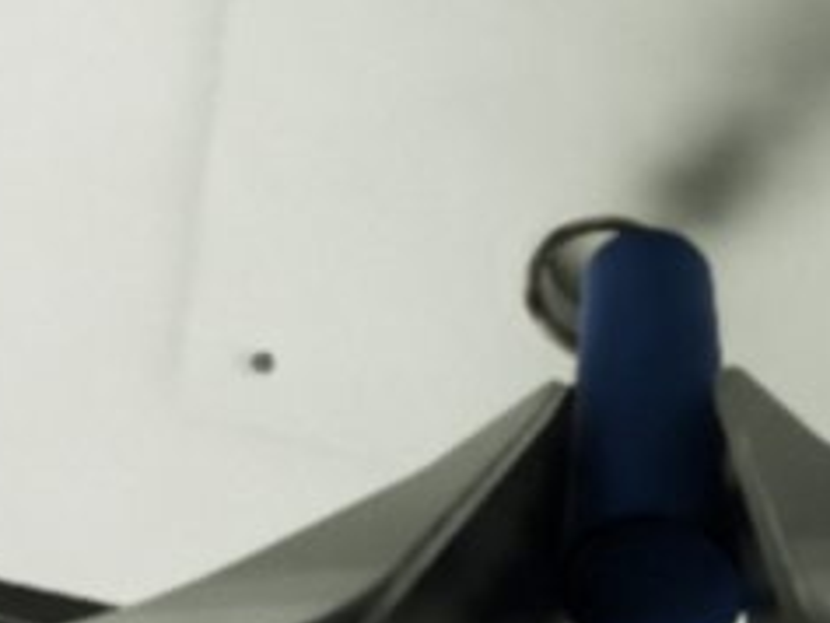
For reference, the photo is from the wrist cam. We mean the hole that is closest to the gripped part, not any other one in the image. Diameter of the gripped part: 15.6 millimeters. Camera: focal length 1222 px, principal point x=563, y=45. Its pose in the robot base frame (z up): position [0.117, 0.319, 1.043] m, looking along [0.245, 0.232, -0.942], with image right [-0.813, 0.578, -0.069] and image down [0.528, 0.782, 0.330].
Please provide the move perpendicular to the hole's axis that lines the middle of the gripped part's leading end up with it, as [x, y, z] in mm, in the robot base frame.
[8.9, 3.3, 0.0]

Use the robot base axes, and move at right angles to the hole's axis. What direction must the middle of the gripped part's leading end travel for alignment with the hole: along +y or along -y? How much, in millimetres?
+y, 3.3 mm

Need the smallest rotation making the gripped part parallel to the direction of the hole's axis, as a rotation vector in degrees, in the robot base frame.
[1, 0, 0]

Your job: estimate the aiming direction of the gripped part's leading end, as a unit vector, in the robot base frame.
[0.00, -0.01, -1.00]

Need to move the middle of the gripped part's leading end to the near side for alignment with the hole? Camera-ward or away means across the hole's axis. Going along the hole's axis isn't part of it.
no

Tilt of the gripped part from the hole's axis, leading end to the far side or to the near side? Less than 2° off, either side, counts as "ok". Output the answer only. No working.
ok

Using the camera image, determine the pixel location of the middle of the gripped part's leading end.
x=648, y=283

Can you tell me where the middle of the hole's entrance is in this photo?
x=606, y=289

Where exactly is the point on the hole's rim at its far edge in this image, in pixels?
x=604, y=346

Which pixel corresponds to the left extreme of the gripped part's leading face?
x=583, y=280

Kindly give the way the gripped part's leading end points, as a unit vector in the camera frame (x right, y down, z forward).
[0.06, -0.34, 0.94]

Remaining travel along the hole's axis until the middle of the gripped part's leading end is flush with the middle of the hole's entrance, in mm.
11.5 mm

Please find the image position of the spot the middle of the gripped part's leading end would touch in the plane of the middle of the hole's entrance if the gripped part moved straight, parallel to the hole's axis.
x=648, y=238

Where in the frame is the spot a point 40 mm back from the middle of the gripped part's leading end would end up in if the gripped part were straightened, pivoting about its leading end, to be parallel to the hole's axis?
x=646, y=512

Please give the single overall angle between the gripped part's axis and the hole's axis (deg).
1°
